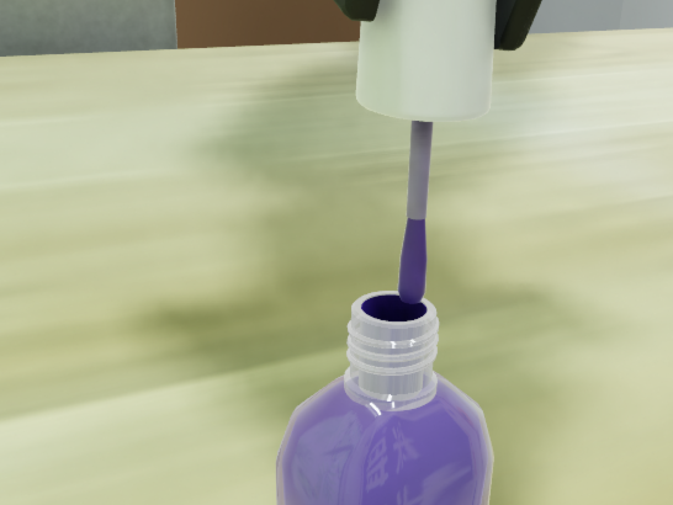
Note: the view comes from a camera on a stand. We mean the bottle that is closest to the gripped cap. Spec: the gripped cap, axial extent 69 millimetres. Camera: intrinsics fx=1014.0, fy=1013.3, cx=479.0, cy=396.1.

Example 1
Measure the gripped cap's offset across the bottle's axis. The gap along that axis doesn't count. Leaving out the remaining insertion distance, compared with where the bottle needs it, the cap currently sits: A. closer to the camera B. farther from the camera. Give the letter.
B
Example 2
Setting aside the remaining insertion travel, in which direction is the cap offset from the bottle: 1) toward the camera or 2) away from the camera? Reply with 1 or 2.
2
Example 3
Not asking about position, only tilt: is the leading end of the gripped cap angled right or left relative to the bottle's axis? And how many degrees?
0°
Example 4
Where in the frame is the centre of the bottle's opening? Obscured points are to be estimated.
(394, 307)
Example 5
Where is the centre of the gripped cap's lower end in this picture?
(411, 300)
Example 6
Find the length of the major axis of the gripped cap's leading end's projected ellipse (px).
28 px
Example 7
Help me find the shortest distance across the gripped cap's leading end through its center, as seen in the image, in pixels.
11 px
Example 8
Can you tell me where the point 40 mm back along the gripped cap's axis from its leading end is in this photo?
(429, 3)
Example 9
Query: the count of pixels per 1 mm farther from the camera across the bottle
3.0
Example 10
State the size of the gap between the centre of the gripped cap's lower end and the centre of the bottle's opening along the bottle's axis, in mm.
0.5 mm
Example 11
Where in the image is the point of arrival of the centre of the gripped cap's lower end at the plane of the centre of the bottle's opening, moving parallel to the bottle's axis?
(410, 303)
